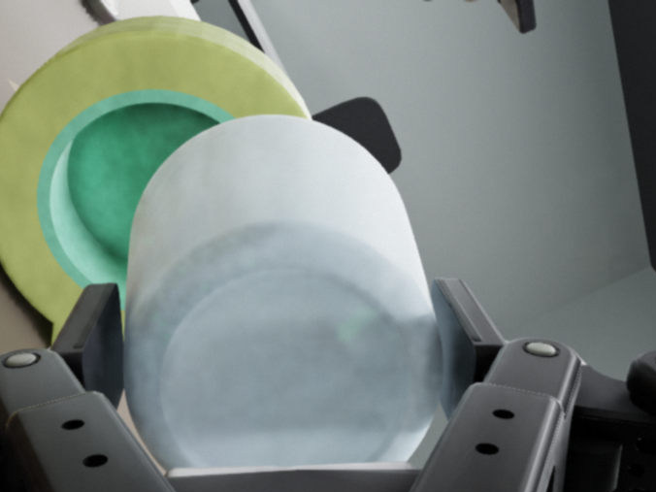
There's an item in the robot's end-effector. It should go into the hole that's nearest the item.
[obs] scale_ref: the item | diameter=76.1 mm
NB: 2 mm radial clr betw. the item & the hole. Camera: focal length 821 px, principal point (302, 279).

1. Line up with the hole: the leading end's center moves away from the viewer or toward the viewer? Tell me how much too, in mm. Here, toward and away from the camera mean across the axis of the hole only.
away, 21.3 mm

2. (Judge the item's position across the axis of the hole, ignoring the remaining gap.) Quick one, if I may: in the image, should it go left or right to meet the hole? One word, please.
left

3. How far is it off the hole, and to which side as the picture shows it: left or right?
35.7 mm to the right

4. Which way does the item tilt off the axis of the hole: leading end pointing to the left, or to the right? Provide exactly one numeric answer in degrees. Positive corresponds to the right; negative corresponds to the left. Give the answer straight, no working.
1.4

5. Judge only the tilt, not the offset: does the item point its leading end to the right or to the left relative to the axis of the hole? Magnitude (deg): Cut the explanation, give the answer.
right, 1.4°

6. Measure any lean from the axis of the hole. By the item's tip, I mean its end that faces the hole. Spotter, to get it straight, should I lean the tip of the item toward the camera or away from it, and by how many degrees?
Toward the camera, 6.8°

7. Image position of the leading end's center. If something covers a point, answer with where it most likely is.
(272, 256)

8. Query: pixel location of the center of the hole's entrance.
(160, 210)

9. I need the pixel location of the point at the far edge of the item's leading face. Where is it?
(258, 384)

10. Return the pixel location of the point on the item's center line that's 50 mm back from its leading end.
(279, 322)

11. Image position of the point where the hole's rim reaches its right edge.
(267, 219)

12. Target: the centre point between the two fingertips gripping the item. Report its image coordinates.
(277, 316)

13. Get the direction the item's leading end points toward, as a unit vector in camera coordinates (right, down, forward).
[-0.07, -0.31, 0.95]

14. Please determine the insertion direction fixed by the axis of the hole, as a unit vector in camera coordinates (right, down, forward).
[-0.08, -0.42, 0.91]

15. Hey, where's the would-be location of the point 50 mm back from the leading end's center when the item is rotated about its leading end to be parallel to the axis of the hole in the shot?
(281, 347)

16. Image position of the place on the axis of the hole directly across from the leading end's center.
(135, 316)
